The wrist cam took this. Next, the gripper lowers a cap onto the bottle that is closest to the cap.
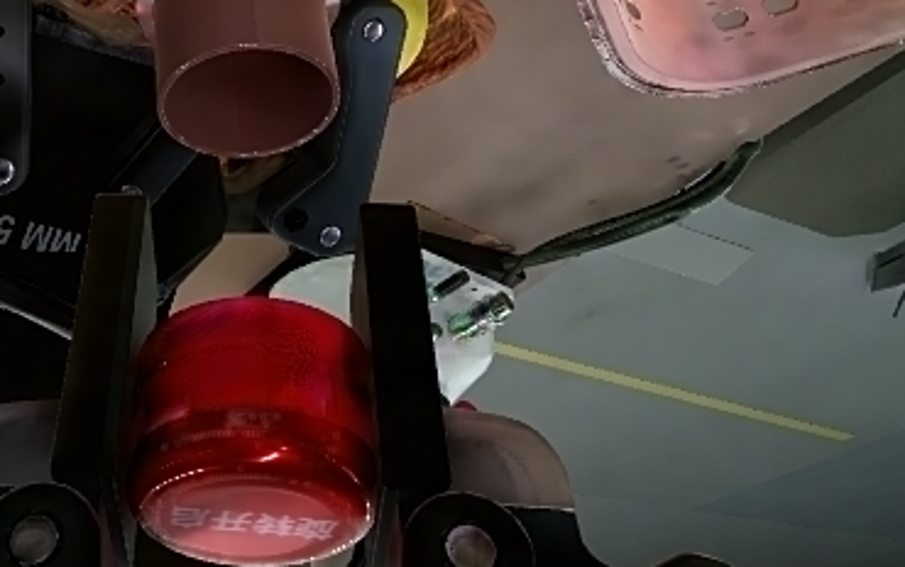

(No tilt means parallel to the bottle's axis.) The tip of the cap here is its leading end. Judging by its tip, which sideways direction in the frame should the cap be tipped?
Left
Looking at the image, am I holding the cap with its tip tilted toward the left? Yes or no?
No
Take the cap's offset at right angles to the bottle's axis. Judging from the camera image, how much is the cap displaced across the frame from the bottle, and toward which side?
3 mm toward the left
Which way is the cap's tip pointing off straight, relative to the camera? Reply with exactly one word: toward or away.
away
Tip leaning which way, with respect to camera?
Away from the camera.
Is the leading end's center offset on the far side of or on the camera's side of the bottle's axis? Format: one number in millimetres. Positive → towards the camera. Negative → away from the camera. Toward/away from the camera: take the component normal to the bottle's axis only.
-15
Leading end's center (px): [253, 362]
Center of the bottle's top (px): [249, 105]
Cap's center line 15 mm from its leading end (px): [253, 484]
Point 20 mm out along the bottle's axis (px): [264, 242]
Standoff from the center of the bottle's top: 28 mm
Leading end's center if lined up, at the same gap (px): [270, 305]
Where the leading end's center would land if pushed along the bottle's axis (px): [235, 172]
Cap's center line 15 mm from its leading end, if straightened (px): [265, 491]
